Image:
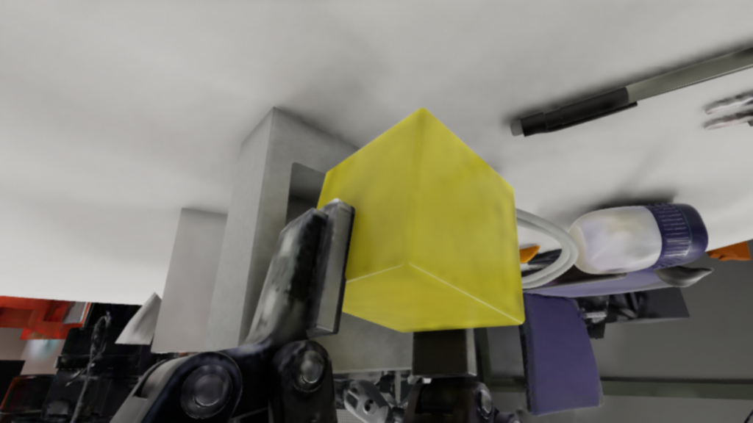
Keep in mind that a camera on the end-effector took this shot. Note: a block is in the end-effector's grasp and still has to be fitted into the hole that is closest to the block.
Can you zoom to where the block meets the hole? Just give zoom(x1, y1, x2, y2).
zoom(140, 60, 500, 420)
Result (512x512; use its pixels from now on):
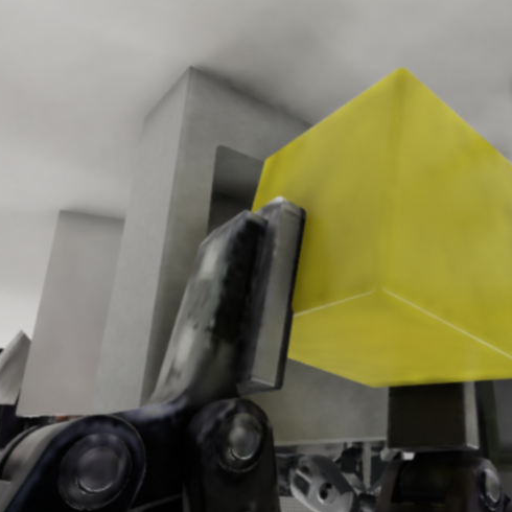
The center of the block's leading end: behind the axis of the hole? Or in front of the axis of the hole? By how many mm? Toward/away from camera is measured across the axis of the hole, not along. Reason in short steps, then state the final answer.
Leading end at [318, 273], hole at [283, 241]
Gap along the axis ≈ 18.7 mm
Pushed straight in, it lands at [278, 286]
Its miss has a component of 20.2 px toward the viewer
Scale that way ≈ 2.6 px/mm
Offset = 20.2 / 2.6 = 7.8 mm
Final answer: In front, 7.8 mm
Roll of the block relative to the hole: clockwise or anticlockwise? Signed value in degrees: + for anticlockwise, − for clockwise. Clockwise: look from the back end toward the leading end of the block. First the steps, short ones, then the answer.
Across its leading end, its midline runs from [302, 364] to [332, 199]
Matched to the hole, that would run from [317, 367] to [319, 193]
So it's rolled about 12° clockwise
Final answer: -12
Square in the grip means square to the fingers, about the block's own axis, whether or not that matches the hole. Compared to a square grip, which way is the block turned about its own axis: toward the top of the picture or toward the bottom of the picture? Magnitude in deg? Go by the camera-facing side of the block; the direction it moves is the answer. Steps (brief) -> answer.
Across its leading end, its midline runs from [302, 364] to [332, 199]
Square in the fingers, that would run from [303, 364] to [331, 198]
So it's rolled about 1° toward the top of the picture
Final answer: Up, 1 degree
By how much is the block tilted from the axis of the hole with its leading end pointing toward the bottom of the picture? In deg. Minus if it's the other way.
0
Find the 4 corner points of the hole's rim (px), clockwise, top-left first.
[216, 143], [343, 192], [344, 331], [198, 310]
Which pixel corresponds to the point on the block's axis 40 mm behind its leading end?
[437, 233]
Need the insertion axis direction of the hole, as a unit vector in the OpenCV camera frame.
[-0.66, 0.29, 0.69]
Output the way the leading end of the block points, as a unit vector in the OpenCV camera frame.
[-0.66, 0.30, 0.69]
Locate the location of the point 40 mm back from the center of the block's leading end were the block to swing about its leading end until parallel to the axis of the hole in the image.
[438, 234]
